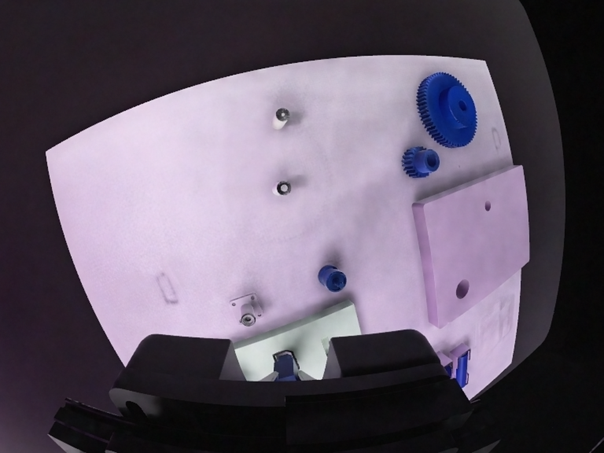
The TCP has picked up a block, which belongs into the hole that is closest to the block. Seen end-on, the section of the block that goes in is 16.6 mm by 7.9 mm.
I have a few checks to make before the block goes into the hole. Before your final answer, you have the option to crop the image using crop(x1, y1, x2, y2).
crop(250, 300, 350, 400)
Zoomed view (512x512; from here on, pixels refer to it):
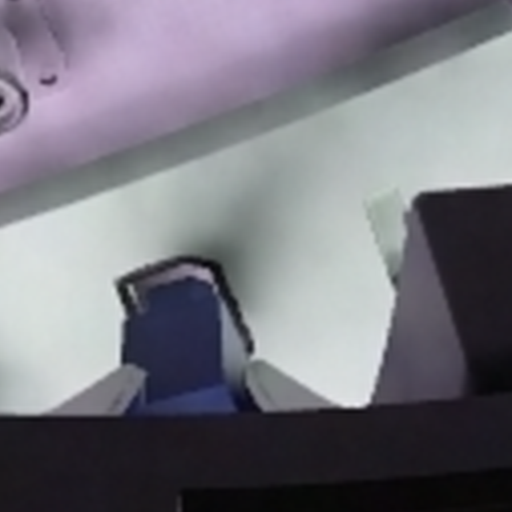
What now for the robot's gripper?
Tilt the block's back end 11 deg right, pivoting on its leading end. Move the block 1 mm left and 3 mm away from the camera. Then slide it straight in.
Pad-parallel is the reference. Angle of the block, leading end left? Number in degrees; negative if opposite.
0
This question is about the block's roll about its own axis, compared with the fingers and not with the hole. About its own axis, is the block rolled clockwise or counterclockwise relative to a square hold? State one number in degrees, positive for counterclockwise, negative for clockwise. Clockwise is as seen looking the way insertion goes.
+17
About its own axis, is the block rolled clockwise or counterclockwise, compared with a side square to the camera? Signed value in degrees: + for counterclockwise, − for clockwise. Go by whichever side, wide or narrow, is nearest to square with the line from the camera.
+18
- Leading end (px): (199, 328)
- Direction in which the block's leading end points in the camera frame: [-0.06, -0.13, 0.99]
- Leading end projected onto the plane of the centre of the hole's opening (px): (191, 306)
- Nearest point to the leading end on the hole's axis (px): (197, 347)
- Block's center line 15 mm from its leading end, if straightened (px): (226, 397)
